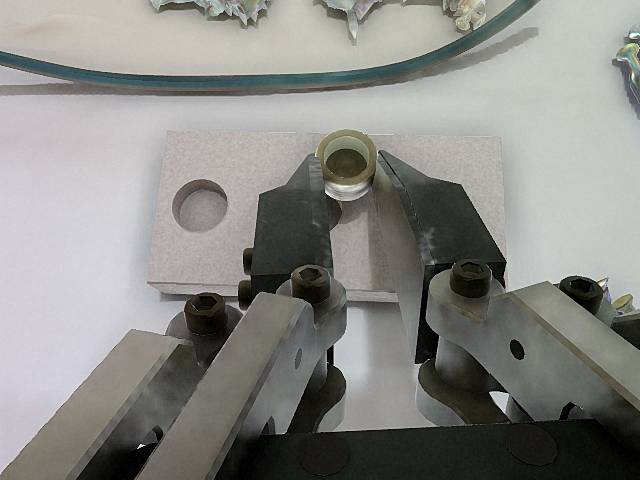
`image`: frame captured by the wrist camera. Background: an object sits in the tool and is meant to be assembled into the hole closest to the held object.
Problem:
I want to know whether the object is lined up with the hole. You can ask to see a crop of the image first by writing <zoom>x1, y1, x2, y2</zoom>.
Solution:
<zoom>250, 90, 480, 320</zoom>
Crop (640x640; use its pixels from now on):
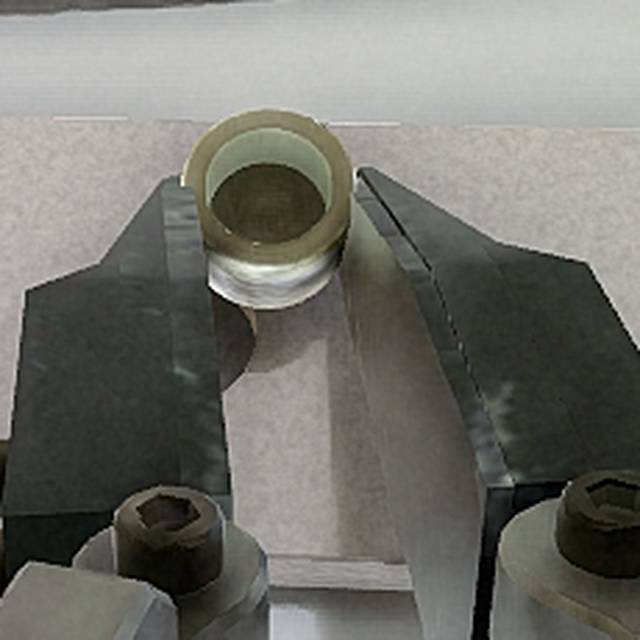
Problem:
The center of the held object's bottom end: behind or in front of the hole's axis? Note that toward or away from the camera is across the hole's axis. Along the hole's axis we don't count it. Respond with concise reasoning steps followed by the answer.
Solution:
Lower end at (266, 240), hole at (177, 330)
Gap along the axis ≈ 9.5 mm
Pushed straight in, it lands at (266, 277)
Its miss has a component of 44.1 px away from the viewer
Scale that way ≈ 9.67 px/mm
Offset = 44.1 / 9.67 = 4.6 mm
Answer: Behind
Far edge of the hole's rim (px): (171, 256)
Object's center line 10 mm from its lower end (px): (268, 193)
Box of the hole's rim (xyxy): [98, 256, 256, 406]
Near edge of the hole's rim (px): (183, 406)
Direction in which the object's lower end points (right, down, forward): [0.03, 0.29, 0.96]
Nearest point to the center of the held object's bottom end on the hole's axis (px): (170, 296)
